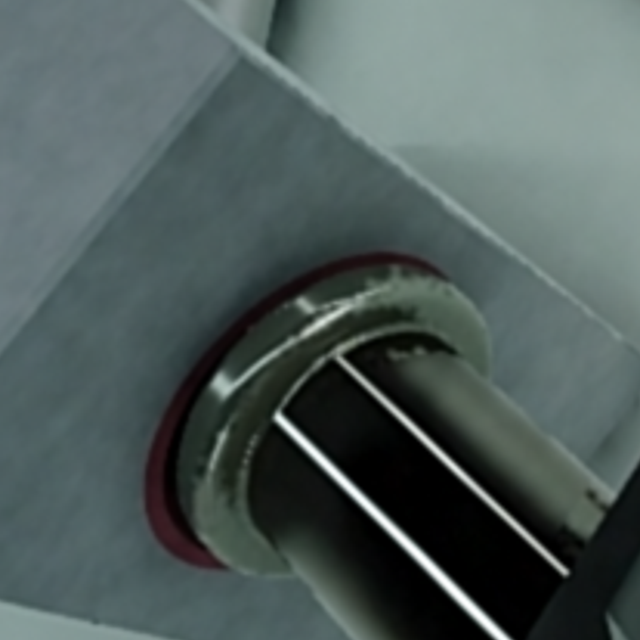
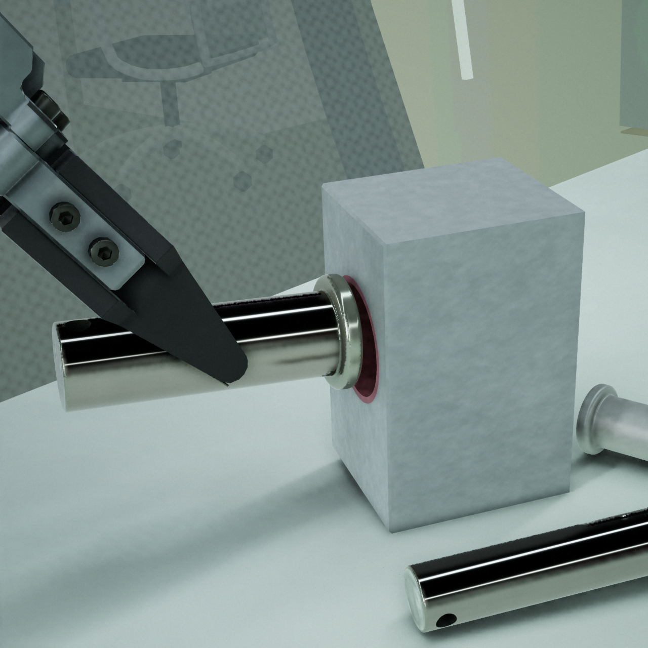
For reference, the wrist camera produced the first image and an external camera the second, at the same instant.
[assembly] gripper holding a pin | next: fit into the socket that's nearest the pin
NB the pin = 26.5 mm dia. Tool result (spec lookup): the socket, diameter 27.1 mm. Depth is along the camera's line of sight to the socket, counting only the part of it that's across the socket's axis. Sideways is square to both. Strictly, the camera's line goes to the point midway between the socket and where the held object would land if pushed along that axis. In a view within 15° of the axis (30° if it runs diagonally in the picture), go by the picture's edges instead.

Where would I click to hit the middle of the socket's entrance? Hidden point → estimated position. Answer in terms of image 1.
(315, 415)
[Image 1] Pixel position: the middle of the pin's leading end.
(328, 408)
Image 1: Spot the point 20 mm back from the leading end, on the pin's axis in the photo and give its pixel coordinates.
(485, 568)
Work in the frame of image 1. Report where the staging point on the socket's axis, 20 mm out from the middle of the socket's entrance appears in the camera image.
(472, 572)
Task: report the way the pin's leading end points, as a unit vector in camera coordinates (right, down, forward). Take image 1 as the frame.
[-0.66, -0.49, 0.58]
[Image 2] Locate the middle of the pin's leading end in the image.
(344, 330)
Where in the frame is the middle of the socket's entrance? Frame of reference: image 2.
(356, 339)
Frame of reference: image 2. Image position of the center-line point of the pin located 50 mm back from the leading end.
(127, 358)
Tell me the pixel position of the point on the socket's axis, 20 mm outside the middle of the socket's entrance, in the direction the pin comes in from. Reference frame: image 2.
(273, 354)
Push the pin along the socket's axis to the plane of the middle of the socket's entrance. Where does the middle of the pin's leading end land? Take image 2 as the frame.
(358, 328)
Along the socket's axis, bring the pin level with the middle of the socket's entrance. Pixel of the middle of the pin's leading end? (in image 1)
(303, 384)
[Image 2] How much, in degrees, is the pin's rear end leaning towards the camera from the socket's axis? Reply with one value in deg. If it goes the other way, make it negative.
1
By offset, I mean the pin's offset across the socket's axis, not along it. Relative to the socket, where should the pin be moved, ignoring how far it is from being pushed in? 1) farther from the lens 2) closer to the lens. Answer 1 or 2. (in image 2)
1
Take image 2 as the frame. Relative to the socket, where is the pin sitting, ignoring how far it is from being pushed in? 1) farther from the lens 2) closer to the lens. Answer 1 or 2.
2
